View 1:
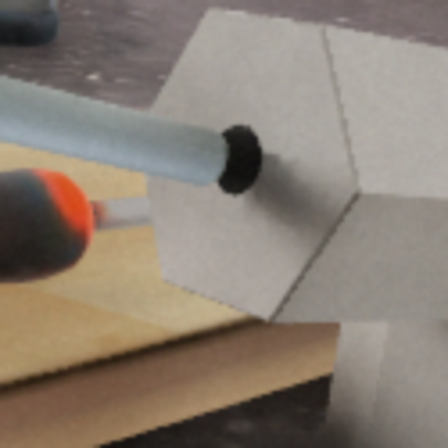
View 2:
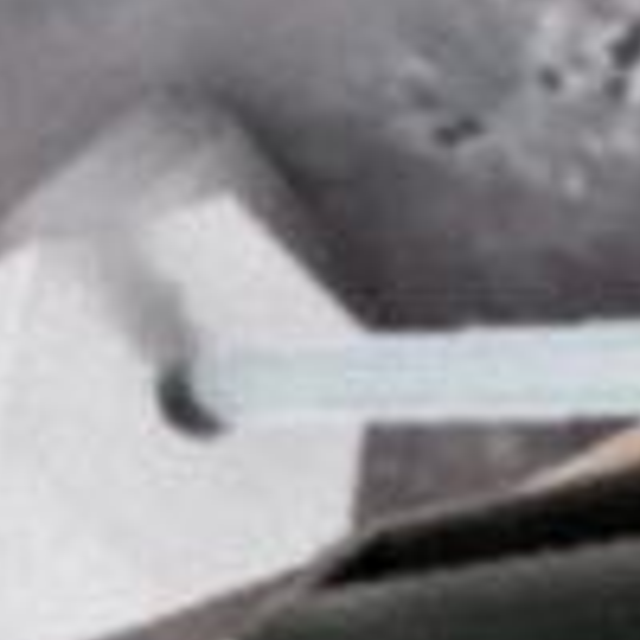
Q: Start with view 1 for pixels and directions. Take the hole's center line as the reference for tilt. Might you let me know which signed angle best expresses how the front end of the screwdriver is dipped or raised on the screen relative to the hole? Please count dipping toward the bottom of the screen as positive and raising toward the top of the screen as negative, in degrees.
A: +7.4°
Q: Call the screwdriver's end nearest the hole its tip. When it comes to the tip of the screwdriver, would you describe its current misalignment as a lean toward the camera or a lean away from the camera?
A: Toward
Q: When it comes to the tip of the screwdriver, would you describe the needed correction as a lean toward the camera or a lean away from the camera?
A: Away
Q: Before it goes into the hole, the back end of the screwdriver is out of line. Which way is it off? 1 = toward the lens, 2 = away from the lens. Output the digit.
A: 2
